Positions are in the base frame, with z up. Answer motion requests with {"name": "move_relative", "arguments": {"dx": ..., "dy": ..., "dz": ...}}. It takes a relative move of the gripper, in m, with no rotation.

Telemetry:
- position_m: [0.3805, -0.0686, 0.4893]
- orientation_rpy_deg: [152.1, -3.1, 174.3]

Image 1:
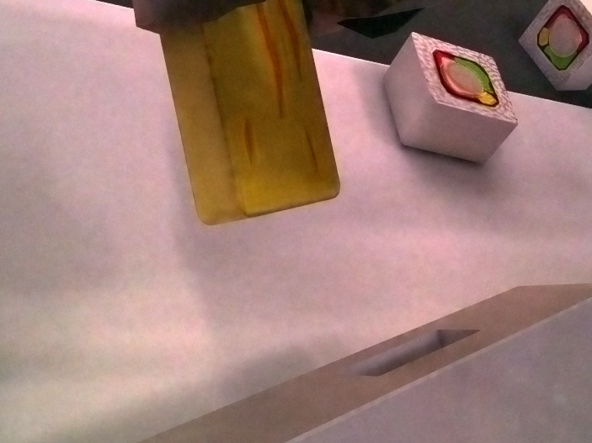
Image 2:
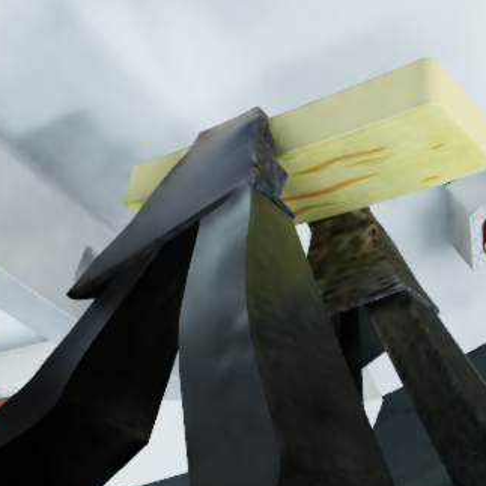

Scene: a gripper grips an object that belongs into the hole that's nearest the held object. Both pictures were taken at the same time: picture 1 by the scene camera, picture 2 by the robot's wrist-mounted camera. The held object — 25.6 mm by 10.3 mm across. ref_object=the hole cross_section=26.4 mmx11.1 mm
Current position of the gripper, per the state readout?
[0.3805, -0.0686, 0.4893]
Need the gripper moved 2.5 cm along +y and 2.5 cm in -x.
{"name": "move_relative", "arguments": {"dx": -0.0250, "dy": 0.0250, "dz": 0.0000}}
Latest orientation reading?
[152.1, -3.1, 174.3]
